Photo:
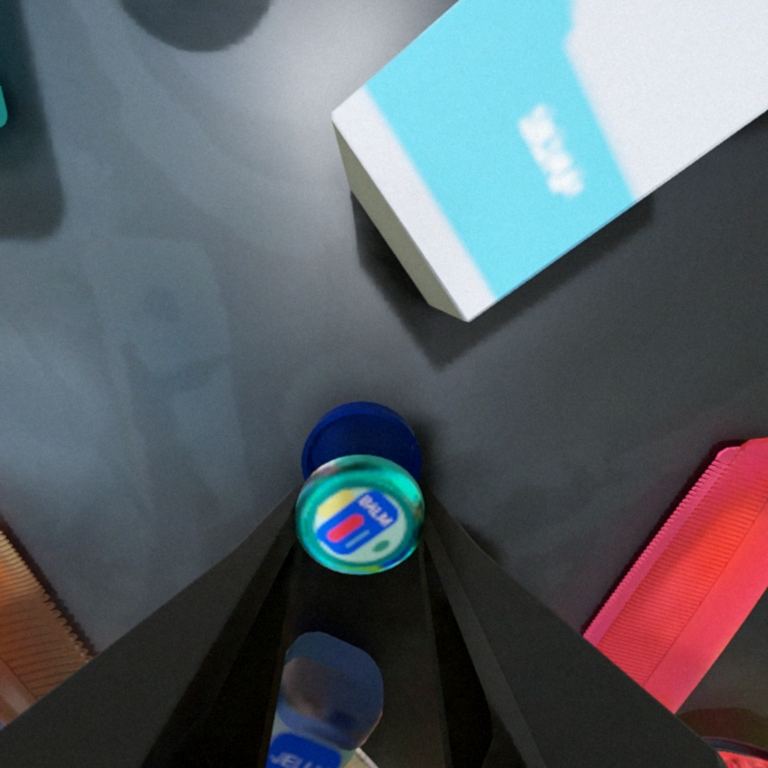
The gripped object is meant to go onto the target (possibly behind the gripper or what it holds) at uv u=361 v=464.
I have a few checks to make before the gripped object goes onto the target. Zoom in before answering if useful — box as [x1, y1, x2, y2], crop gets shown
[200, 340, 510, 650]
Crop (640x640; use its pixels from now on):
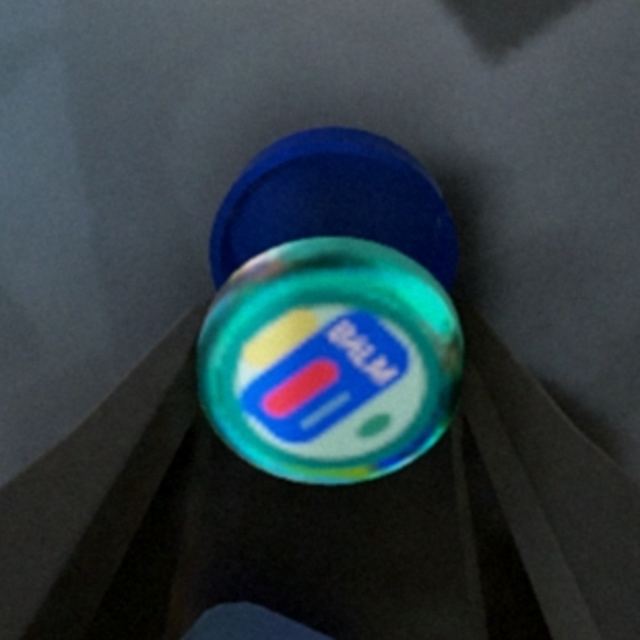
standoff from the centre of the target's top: 3.6 mm
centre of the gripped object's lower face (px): (332, 351)
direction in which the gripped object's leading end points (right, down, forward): [-0.04, -0.33, 0.94]
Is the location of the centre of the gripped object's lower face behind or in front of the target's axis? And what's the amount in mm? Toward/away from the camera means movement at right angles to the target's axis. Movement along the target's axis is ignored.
12.6 mm behind
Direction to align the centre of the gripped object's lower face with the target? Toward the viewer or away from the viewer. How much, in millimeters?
12.6 mm toward
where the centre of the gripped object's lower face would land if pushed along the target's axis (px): (333, 335)
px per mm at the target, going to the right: 7.2
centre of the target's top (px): (333, 258)
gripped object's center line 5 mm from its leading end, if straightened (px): (331, 375)
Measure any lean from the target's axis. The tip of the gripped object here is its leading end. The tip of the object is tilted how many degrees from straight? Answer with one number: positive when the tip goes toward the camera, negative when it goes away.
+2.3°
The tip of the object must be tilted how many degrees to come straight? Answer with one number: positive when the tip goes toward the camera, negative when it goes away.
-2.3°
